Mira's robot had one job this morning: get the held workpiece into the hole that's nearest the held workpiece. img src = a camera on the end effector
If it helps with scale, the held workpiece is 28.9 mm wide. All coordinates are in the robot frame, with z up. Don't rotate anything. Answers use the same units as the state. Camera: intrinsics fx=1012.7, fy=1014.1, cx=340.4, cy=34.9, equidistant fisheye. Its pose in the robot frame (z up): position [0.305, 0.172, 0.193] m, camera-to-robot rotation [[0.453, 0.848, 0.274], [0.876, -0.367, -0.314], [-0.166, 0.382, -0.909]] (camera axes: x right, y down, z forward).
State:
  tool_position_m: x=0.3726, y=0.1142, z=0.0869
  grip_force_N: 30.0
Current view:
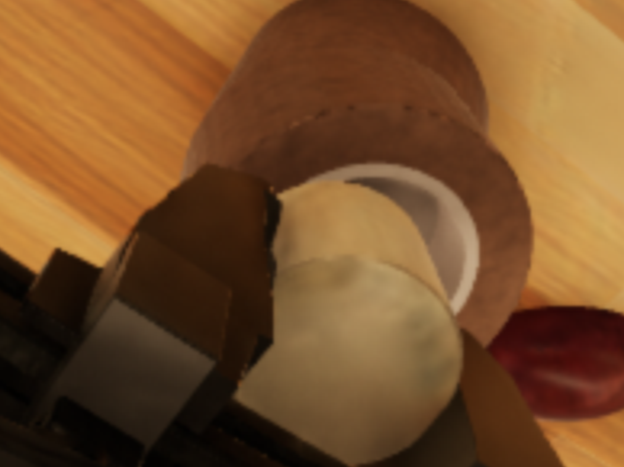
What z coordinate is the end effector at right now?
0.0869 m

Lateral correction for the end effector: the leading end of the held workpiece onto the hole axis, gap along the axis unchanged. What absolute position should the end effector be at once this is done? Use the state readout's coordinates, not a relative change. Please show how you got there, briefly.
Now at x=0.3726, y=0.1142, z=0.0869
Move by x=0.0127, y=0.0025, z=-0.0020
x: 0.3726 + 0.0127 = 0.3853
y: 0.1142 + 0.0025 = 0.1167
z: 0.0869 - 0.0020 = 0.0849
=> x=0.3853, y=0.1167, z=0.0849
